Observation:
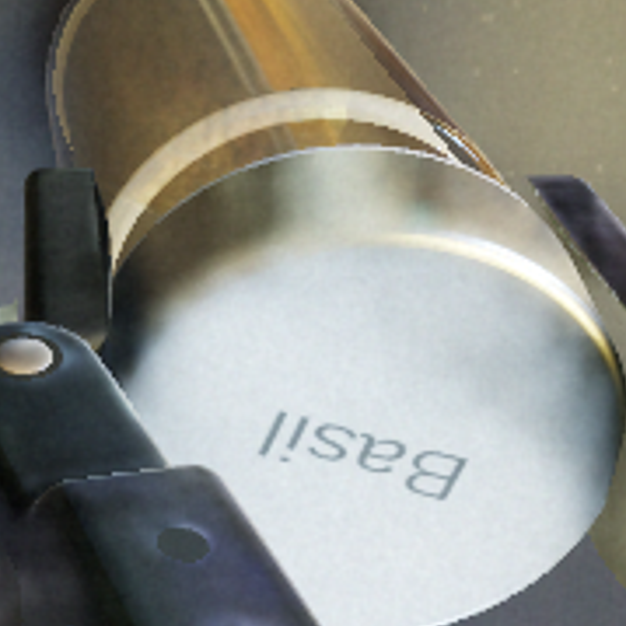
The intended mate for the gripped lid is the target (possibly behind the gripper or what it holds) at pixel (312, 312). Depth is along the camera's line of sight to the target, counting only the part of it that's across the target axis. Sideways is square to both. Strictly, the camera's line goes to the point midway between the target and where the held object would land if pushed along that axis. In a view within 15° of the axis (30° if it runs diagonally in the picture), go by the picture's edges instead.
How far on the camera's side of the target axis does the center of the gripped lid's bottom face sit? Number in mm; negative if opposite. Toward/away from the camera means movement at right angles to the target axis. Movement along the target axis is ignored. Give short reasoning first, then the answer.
Leading end at (335, 352), target at (312, 312)
Gap along the axis ≈ 8.8 mm
Pushed straight on, it lands at (315, 309)
Its miss has a component of 1.9 px toward the camera
Scale that way ≈ 9.39 px/mm
Offset = 1.9 / 9.39 = 0.2 mm
Answer: 0.2
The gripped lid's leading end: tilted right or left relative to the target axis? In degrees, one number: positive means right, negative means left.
6
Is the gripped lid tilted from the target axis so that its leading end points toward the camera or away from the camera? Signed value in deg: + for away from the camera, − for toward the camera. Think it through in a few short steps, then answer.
If it were straight, the gripped lid would be seen about 30° from end-on
It's seen about 39° from end-on
Its tail end leans 39 - 30 = 9° away from the camera, so its leading end points toward the camera
Answer: -9
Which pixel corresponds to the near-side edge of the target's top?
(224, 122)
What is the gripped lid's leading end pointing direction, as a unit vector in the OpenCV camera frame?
[0.03, -0.46, 0.89]
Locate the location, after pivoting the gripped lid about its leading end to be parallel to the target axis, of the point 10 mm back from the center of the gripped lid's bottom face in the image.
(360, 408)
